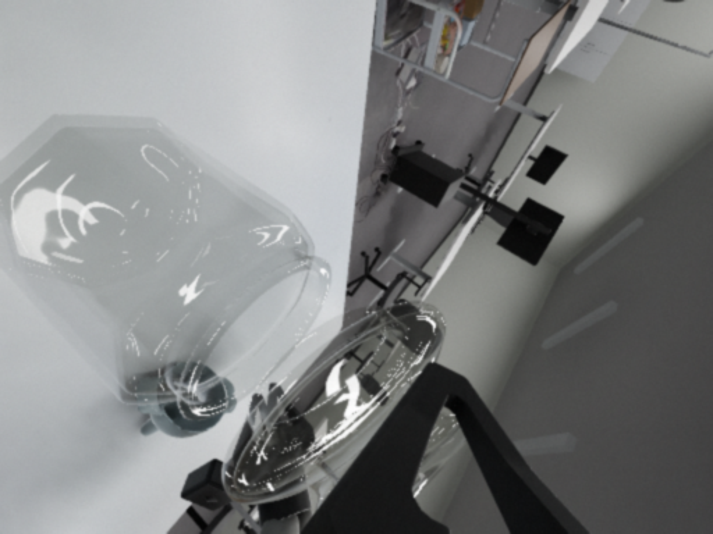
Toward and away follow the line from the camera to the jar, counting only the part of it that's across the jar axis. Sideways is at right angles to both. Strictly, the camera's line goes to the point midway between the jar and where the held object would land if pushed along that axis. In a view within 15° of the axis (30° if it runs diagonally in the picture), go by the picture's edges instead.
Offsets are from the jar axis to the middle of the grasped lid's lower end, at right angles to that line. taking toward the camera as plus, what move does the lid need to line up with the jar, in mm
-24.4 mm

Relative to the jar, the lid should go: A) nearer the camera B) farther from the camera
B

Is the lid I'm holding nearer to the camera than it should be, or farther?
It's nearer than it should be.

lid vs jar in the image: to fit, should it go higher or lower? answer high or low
low

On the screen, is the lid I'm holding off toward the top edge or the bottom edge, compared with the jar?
top

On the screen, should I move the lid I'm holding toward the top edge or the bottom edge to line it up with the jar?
bottom

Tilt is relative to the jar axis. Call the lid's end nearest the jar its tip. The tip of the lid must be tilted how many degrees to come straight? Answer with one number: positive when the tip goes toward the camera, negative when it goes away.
+13°

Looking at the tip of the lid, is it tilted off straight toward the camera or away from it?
Away

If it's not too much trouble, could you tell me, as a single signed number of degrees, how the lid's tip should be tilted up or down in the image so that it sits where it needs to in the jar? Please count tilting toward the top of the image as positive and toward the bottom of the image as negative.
-13°

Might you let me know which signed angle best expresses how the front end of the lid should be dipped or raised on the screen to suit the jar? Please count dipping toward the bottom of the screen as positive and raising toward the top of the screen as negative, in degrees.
+13°

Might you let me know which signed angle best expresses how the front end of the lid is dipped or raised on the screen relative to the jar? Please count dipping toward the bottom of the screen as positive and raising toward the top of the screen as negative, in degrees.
-13°
